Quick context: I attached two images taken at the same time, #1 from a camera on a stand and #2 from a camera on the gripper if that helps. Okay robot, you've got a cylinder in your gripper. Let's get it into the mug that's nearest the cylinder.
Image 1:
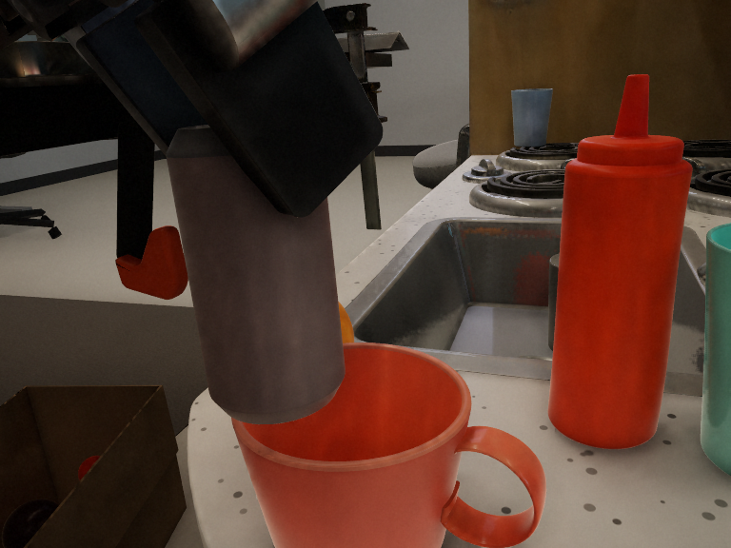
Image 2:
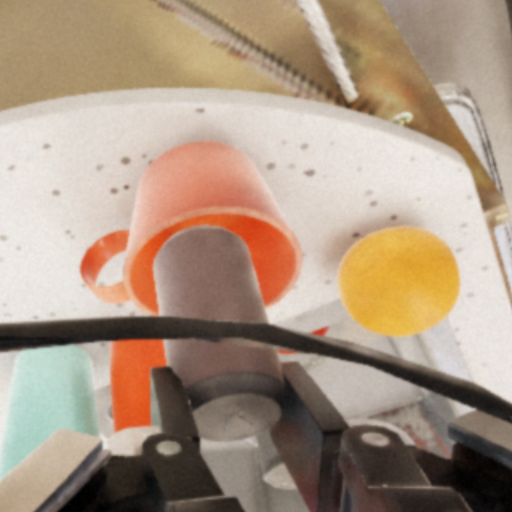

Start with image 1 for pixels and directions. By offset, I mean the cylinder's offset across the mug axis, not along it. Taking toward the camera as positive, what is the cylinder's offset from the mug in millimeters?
19 mm
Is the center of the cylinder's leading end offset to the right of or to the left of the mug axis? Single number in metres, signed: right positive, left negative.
-0.016
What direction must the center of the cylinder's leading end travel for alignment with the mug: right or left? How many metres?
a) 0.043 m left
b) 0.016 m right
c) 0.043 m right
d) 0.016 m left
b
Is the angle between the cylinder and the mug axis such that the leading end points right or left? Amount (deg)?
right, 1 degree
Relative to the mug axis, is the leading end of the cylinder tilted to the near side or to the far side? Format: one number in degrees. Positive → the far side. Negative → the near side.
-2
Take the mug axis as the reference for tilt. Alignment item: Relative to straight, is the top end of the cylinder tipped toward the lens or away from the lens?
The top end is tipped 2° away from the lens.
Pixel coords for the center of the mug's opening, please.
[351, 394]
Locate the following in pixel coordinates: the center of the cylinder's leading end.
[280, 394]
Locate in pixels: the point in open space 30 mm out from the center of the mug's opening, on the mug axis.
[342, 279]
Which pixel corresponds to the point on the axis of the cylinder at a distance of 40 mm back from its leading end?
[253, 201]
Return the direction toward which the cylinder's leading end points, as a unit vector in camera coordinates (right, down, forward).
[0.08, 0.95, 0.29]
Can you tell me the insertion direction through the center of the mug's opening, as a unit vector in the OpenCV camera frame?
[0.06, 0.94, 0.32]
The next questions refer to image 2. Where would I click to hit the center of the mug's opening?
[211, 273]
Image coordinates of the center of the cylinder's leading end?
[199, 253]
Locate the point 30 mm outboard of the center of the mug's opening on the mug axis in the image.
[224, 348]
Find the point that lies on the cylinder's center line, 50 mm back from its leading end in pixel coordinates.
[230, 403]
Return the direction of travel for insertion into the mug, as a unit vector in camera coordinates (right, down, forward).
[-0.02, -0.76, 0.65]
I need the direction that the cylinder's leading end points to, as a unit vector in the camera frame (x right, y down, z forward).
[-0.05, -0.76, 0.65]
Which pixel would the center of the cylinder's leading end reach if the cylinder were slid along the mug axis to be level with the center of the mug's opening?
[194, 222]
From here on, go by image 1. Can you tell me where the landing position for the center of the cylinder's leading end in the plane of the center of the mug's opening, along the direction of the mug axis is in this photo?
[287, 447]
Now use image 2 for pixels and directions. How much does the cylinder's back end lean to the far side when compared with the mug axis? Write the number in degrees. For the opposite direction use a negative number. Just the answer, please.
1
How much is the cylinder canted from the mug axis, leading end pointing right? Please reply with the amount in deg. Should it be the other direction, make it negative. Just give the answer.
-2
